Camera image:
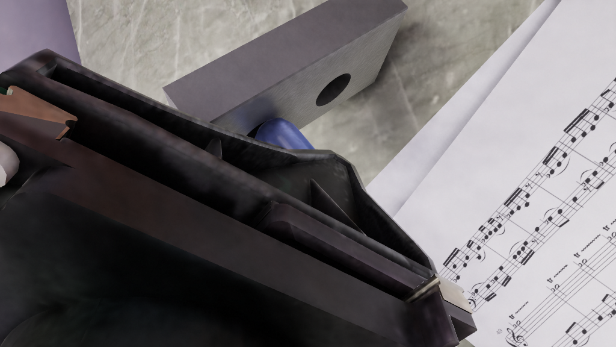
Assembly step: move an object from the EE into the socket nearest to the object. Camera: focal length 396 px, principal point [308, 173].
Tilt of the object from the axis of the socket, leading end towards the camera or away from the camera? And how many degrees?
3° away

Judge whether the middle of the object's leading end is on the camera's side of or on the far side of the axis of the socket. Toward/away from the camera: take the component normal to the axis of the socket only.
camera's side

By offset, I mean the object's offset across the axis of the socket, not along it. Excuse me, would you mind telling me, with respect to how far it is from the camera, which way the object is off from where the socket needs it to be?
Too near the camera

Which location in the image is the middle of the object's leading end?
[266, 127]

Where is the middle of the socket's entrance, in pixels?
[260, 135]

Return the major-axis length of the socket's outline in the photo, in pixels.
48

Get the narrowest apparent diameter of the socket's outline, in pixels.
18

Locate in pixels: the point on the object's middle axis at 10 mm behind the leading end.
[279, 142]

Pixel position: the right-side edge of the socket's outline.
[278, 120]

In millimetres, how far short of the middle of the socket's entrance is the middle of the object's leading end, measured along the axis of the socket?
0.6 mm

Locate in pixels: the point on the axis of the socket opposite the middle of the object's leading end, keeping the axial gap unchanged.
[260, 136]

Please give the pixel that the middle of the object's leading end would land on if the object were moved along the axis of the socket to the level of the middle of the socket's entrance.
[265, 126]
